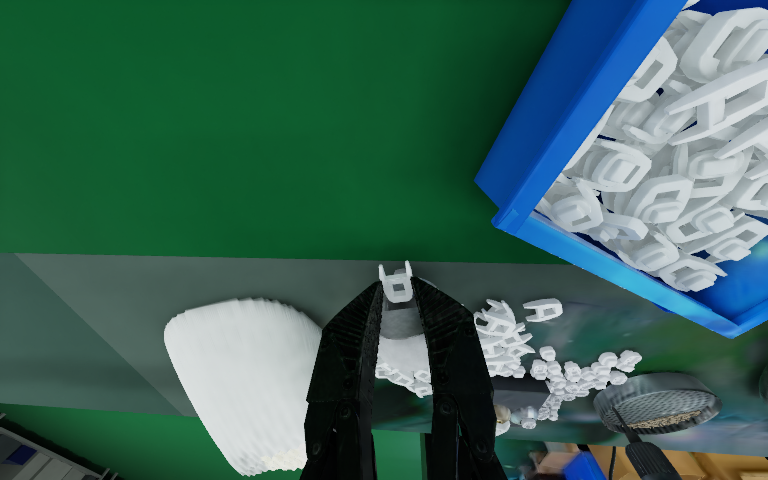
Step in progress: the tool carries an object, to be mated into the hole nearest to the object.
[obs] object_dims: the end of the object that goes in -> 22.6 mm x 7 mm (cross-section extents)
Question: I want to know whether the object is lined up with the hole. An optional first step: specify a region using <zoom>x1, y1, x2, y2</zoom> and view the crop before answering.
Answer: <zoom>350, 240, 450, 340</zoom>
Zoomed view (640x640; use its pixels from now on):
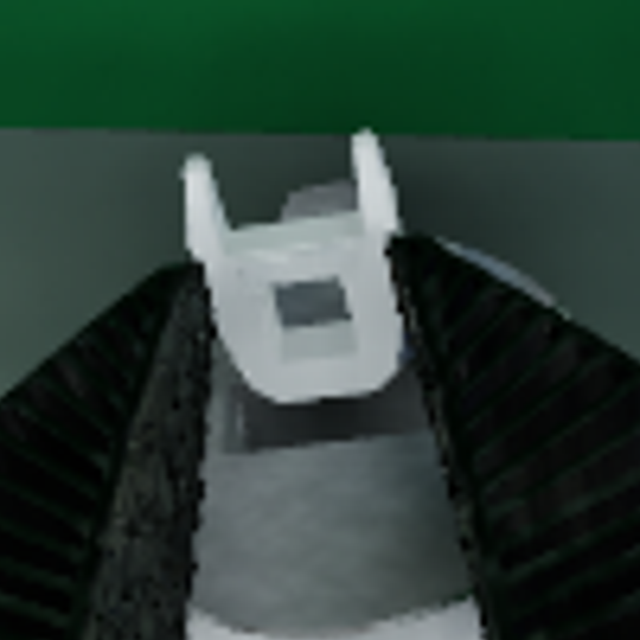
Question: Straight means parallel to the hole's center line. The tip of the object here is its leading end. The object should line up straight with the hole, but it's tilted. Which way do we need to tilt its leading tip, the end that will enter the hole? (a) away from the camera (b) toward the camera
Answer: a
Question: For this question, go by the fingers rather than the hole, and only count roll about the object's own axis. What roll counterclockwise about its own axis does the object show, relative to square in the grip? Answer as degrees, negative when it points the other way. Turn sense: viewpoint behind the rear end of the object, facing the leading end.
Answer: 0
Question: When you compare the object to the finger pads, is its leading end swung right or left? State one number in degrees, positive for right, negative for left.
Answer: 1
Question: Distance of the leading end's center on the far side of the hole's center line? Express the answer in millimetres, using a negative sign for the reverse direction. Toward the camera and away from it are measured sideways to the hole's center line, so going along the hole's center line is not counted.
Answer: 1.6
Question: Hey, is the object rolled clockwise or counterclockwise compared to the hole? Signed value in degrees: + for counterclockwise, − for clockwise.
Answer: 1
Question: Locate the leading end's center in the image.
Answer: [328, 381]
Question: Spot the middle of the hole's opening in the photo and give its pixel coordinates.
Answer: [334, 405]
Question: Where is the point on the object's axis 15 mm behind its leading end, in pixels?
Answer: [303, 272]
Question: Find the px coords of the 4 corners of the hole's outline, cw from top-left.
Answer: [225, 384], [445, 355], [452, 428], [220, 456]
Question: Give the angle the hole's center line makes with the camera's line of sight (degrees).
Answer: 44
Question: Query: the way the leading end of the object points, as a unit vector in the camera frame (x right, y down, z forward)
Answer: [0.21, 0.91, 0.36]
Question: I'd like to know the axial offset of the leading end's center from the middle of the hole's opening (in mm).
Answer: 2.3
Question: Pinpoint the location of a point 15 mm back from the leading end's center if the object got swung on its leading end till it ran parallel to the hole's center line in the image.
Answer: [301, 286]
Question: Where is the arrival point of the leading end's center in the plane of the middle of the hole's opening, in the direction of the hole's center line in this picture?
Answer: [332, 395]
